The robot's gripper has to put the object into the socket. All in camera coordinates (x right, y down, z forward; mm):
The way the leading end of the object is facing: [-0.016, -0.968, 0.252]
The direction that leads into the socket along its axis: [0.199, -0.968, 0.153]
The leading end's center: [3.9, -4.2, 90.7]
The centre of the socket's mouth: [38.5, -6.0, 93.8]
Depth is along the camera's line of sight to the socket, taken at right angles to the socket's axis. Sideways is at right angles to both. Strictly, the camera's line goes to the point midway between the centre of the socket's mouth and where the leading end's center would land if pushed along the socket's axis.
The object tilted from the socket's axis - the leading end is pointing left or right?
left
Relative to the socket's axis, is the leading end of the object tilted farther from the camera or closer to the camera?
farther
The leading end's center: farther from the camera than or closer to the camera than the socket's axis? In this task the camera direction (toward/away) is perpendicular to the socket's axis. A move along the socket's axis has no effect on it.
closer
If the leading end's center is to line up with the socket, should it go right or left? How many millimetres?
32 mm right
